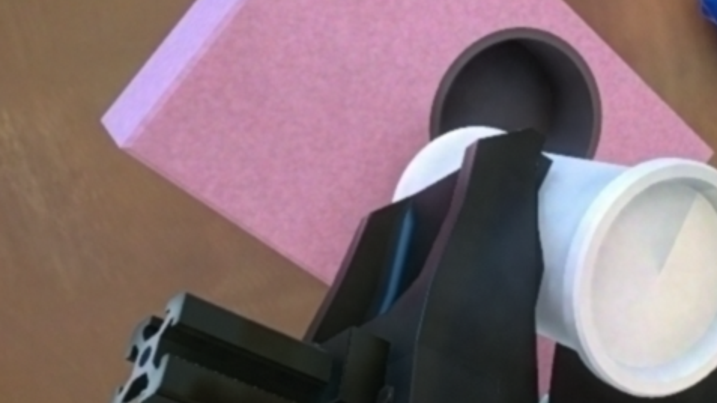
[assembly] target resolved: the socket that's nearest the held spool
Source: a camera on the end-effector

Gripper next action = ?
Swing the held spool's rear end 6° toward the bottom of the picture and 3° nearer to the camera, pivoting on its leading end. Move the held spool 17.4 mm toward the top of the picture and 8.0 mm further from the camera. Then slide it straight in.
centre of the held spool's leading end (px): x=473, y=218
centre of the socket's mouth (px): x=519, y=124
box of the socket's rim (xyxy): [439, 37, 593, 208]
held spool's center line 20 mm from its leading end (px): x=541, y=239
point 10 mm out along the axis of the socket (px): x=546, y=133
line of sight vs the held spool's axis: 31°
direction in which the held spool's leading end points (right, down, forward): [-0.57, -0.14, 0.81]
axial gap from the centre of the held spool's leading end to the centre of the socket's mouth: 12.9 mm
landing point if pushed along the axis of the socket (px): x=441, y=201
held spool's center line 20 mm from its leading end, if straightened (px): x=530, y=249
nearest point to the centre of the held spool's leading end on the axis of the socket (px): x=555, y=136
